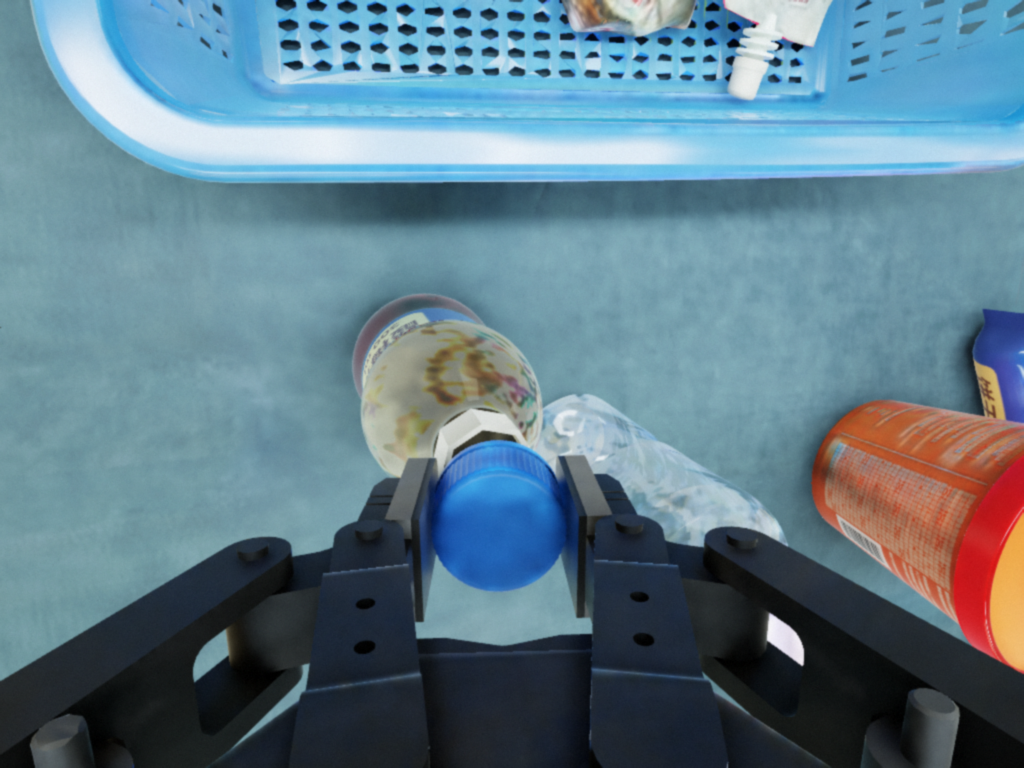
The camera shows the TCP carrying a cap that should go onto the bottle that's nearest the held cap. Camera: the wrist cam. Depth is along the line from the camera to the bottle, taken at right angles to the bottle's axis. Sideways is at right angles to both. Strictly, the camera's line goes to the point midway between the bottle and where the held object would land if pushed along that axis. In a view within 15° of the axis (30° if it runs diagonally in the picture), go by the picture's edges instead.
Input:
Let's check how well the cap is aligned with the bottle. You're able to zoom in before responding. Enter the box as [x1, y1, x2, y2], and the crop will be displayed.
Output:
[370, 340, 630, 600]
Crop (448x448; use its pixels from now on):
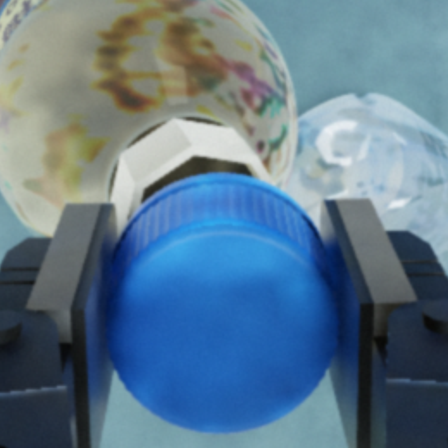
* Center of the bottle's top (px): x=206, y=227

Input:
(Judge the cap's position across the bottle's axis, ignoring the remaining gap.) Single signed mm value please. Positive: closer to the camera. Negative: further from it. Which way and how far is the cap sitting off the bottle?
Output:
-4.8

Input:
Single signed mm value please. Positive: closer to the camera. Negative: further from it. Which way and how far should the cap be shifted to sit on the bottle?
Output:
4.8
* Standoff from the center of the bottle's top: 5.6 mm
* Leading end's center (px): x=219, y=275
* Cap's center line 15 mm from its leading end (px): x=222, y=323
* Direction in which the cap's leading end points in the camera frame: [-0.05, -0.23, 0.97]
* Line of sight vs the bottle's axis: 24°
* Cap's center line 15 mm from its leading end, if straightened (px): x=246, y=321

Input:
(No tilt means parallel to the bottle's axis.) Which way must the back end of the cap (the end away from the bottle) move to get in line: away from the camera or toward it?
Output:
Away from the camera

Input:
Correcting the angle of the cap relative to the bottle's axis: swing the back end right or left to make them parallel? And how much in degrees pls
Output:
Right, 10°

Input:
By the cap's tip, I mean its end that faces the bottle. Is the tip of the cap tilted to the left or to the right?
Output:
The tip is tilted to the right.
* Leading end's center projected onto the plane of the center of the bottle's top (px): x=210, y=259
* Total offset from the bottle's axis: 5.2 mm
